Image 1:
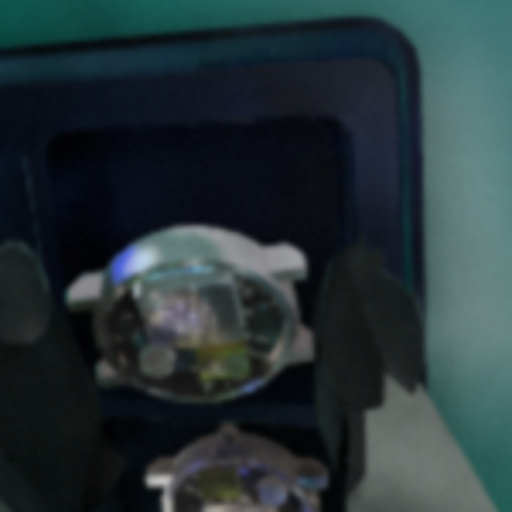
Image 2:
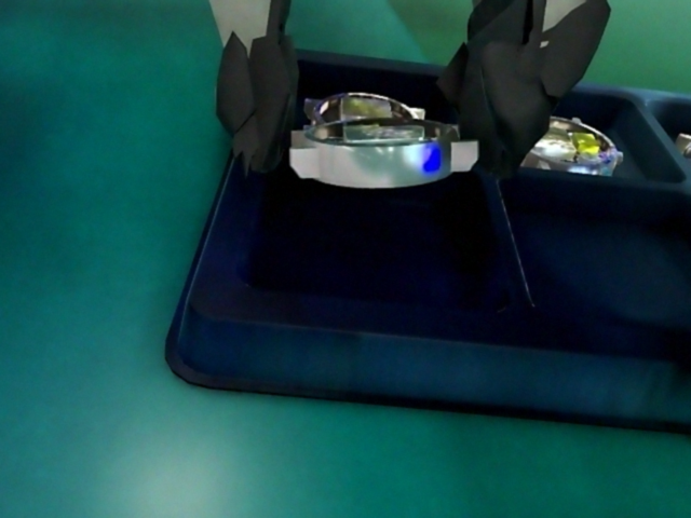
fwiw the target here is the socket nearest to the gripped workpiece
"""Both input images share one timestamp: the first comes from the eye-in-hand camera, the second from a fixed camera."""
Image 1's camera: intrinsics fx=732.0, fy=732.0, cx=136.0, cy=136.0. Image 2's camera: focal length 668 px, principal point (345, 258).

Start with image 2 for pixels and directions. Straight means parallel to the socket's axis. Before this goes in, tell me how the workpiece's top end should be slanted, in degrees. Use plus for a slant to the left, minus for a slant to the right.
-9°
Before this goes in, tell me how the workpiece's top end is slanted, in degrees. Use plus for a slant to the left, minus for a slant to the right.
+9°
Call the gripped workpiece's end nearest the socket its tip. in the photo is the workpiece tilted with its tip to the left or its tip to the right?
right
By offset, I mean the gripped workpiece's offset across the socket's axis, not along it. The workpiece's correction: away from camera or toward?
Away from the camera.
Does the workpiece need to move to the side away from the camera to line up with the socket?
Yes
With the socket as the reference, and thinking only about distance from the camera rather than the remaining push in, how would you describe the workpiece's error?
Closer to the camera than the target
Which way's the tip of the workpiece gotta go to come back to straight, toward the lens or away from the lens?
Away
